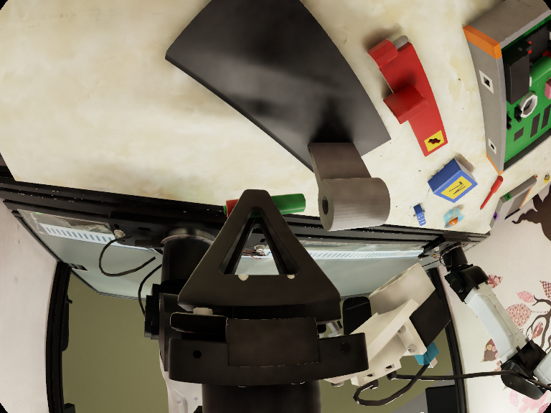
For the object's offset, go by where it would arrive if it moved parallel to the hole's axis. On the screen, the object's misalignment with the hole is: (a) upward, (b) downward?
(a) upward
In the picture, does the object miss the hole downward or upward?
It misses upward in the picture.
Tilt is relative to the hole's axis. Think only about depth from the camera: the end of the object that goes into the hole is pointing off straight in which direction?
Away from the camera
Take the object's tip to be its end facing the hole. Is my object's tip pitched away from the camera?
Yes.
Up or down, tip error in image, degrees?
Up 2°
